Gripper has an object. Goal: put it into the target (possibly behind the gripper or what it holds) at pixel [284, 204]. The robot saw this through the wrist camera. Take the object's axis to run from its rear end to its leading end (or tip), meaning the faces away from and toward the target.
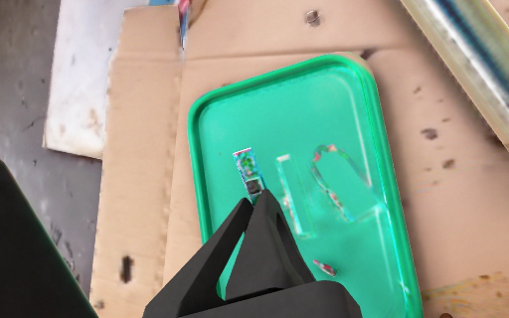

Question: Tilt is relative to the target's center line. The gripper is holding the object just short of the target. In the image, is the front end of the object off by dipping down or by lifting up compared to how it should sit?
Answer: up
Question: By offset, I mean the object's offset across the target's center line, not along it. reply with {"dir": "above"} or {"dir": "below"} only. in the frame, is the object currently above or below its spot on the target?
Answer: {"dir": "above"}
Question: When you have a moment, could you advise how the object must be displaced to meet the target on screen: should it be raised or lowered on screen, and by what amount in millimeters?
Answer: Lowered, 8.6 mm
